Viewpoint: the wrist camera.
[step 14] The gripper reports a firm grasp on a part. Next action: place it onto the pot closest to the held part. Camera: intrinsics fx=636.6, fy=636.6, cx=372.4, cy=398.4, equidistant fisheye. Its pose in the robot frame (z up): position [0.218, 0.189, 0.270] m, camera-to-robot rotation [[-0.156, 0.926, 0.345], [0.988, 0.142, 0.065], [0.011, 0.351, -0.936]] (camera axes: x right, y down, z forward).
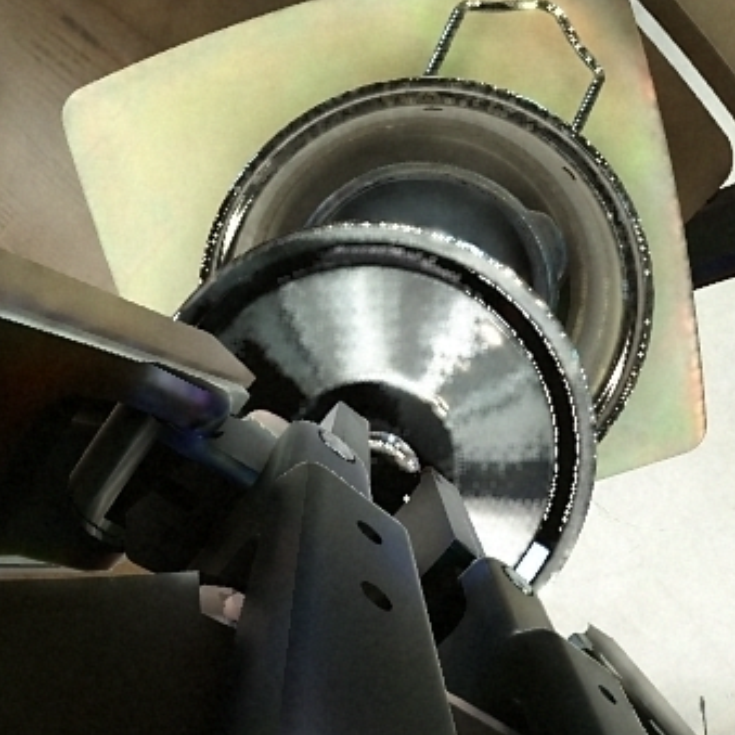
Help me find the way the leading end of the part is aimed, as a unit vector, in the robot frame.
[0.24, -0.04, -0.97]
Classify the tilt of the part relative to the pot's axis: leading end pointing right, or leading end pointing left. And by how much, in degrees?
left, 7°
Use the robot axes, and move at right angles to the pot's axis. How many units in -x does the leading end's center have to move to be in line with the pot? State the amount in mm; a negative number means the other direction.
29.5
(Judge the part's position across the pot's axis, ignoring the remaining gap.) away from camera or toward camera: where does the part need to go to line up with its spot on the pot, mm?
toward camera, 25.1 mm
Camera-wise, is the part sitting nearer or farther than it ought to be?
farther
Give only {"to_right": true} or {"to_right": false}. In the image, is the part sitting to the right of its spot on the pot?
{"to_right": false}
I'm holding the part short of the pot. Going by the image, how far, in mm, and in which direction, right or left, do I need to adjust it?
18.2 mm, right
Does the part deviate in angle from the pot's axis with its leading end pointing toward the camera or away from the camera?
away
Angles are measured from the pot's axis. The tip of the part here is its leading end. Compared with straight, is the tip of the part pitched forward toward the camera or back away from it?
The tip is pitched back away from the camera.
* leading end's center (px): (367, 465)
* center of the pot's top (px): (433, 318)
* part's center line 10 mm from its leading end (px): (372, 477)
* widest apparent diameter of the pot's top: 458 px
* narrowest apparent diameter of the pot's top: 444 px
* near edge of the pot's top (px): (396, 77)
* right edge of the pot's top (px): (655, 287)
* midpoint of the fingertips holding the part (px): (363, 481)
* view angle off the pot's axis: 15°
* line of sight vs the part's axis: 14°
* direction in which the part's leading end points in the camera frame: [-0.09, -0.12, 0.99]
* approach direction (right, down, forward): [-0.01, -0.35, 0.94]
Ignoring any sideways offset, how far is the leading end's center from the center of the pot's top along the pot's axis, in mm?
Can't tell exactly from nearly end-on: about 8 to 22 mm. A look from the side would settle it.
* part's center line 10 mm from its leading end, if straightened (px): (368, 489)
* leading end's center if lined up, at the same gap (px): (440, 333)
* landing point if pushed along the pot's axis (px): (367, 440)
